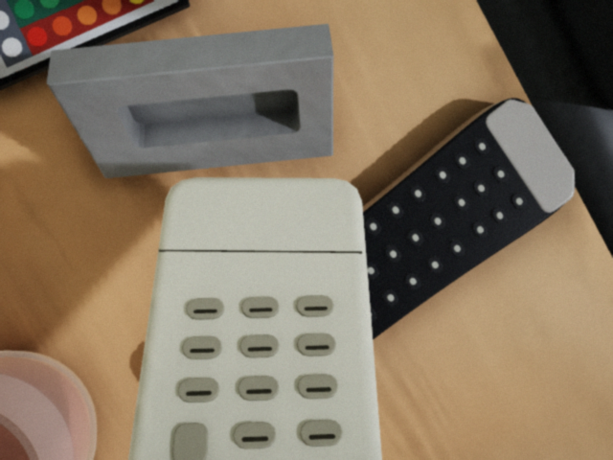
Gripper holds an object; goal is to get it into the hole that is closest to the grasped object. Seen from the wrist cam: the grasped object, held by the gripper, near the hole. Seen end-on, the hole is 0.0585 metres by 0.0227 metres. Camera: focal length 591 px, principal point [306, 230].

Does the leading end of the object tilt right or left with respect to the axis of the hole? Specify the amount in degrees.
5 degrees right

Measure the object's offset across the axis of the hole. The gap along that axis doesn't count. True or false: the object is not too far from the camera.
True

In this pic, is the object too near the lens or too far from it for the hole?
Too near

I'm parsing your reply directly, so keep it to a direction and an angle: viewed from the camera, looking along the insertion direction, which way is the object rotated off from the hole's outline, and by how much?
clockwise 4°

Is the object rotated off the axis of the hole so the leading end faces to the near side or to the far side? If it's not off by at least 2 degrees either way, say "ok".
Far side

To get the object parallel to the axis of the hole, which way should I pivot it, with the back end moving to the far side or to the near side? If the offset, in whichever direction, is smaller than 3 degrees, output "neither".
Far side

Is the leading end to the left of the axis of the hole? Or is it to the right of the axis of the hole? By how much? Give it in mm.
15.6 mm right

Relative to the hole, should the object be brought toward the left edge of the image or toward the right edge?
It should be brought toward the left edge.
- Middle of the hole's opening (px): [212, 120]
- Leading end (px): [265, 194]
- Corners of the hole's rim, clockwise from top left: [113, 106], [297, 88], [300, 132], [134, 148]
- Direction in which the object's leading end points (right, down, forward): [-0.02, -0.83, 0.56]
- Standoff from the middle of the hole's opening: 32.5 mm
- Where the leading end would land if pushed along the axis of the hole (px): [258, 111]
